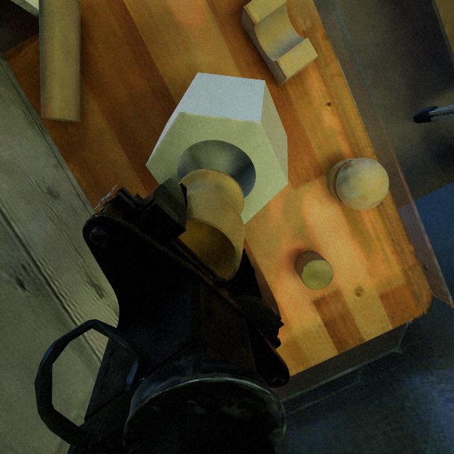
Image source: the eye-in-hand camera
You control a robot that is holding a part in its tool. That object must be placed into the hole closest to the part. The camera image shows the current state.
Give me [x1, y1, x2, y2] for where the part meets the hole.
[120, 80, 320, 280]
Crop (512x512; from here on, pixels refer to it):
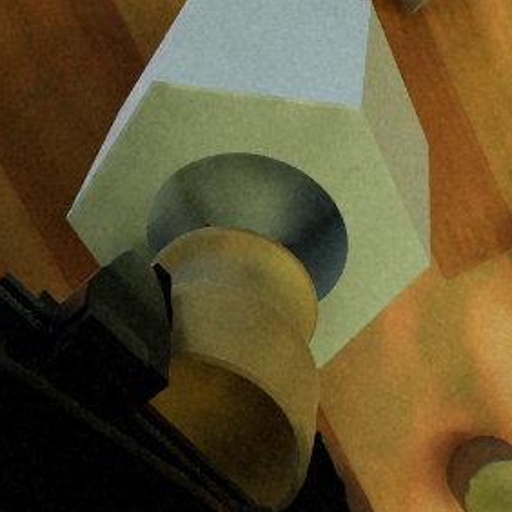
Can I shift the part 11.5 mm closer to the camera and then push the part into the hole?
No. Tilt the part's back end 9.6 degrees farther from the camera, pivoting on its leading end. Then make that move, and push it straight in.
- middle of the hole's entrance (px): (246, 243)
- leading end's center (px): (230, 306)
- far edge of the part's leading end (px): (213, 376)
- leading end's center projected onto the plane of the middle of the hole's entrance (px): (236, 279)
